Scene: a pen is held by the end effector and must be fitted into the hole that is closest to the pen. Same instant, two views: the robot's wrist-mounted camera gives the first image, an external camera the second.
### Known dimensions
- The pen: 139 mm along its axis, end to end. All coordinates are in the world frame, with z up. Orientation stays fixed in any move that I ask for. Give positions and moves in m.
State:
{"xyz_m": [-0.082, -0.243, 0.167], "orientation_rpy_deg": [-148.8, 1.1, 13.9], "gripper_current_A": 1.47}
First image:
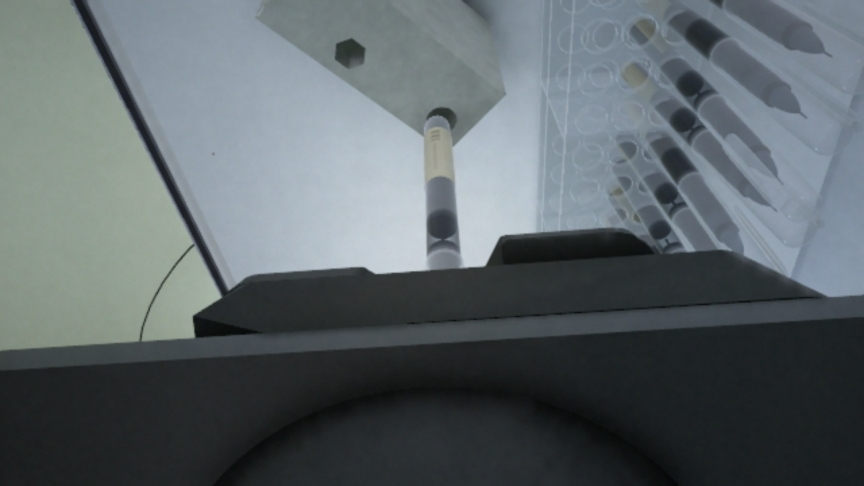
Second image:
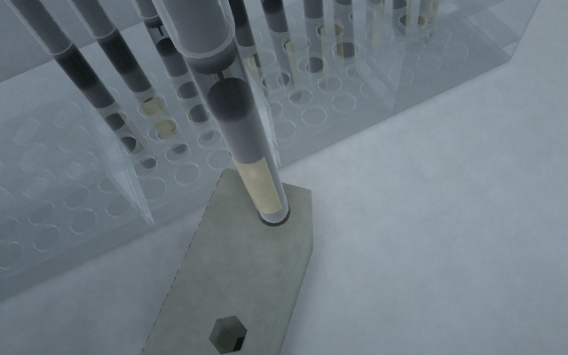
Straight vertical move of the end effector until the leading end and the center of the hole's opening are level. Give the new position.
[-0.082, -0.243, 0.164]
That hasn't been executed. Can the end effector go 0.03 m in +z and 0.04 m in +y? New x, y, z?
[-0.082, -0.203, 0.197]
